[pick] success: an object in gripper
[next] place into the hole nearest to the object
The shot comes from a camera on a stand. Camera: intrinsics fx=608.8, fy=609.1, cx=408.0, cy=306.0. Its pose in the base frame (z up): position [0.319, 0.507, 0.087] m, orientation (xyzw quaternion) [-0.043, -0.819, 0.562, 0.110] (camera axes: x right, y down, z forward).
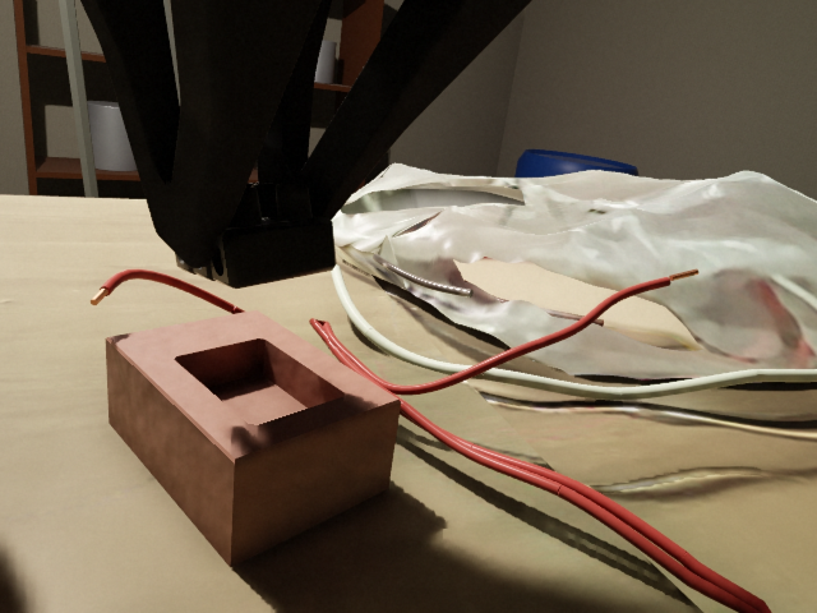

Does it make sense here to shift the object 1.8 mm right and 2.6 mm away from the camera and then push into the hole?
Not yet. Tilt the object's rear end 9.9° right and 8.6° towards the camera, pivoting on its leading end. Roll it 7.9° counterclockwise, as seen from its rear end. Then make that move, and push it straight in.
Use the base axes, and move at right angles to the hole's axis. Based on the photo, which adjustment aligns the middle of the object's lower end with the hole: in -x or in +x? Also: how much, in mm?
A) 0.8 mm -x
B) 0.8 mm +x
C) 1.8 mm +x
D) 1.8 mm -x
D
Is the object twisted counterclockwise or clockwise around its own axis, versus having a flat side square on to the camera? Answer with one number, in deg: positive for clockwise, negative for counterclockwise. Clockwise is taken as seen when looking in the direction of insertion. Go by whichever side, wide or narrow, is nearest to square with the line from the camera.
-21.8
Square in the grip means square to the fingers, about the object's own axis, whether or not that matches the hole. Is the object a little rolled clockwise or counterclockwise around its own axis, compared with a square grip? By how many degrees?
Clockwise, 10.2°
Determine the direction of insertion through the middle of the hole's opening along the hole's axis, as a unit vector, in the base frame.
[0.00, 0.00, -1.00]
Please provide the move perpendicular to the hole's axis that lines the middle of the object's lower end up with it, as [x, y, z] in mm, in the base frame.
[-1.8, -2.6, 0.0]
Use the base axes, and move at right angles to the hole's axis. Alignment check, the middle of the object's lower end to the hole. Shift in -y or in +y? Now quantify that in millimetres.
-y, 2.6 mm
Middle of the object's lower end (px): (254, 270)
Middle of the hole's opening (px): (257, 375)
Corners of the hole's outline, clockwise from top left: (171, 357), (262, 337), (348, 395), (251, 426)
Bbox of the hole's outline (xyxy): [171, 337, 348, 426]
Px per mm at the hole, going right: 4.8
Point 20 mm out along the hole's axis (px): (262, 288)
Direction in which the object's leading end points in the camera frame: [0.07, 0.97, 0.24]
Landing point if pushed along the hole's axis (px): (248, 381)
